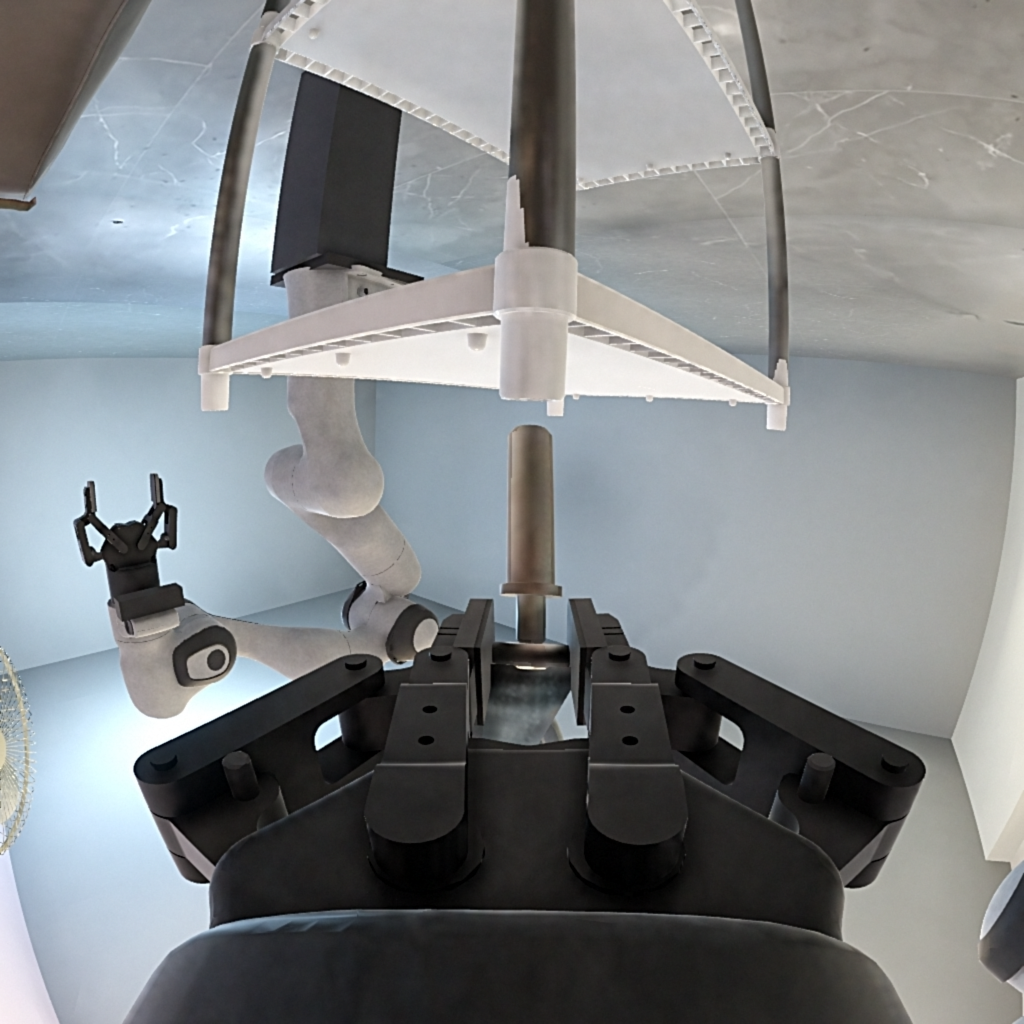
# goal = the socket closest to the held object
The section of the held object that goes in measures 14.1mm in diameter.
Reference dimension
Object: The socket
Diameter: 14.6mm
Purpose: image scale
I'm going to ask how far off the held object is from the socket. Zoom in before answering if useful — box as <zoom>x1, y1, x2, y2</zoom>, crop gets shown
<zoom>420, 370, 660, 610</zoom>
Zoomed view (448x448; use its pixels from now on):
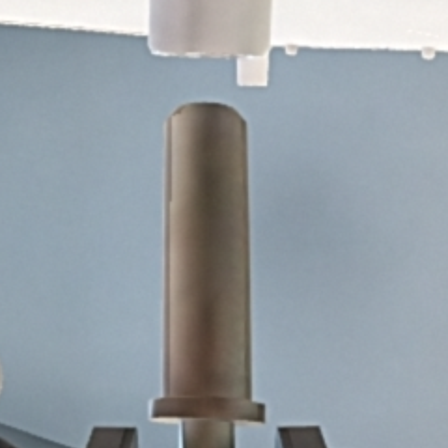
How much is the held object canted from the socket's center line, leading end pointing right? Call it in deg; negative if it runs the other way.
-0.5
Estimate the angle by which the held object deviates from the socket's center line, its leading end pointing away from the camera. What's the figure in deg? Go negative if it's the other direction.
18.6
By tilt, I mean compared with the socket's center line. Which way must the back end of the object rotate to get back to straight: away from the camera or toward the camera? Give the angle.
Away from the camera, 18.6°
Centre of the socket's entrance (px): [208, 55]
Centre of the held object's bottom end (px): [205, 110]
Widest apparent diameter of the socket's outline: 91 px
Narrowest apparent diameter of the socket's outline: 4 px
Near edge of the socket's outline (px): [208, 53]
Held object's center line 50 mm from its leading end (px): [196, 415]
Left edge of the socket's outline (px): [162, 53]
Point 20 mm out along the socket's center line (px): [204, 175]
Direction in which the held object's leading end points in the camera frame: [0.03, -0.99, 0.15]
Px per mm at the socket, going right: 6.1
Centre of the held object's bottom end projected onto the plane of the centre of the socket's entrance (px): [207, 55]
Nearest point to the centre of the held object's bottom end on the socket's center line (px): [206, 110]
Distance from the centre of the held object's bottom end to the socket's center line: 0.5 mm
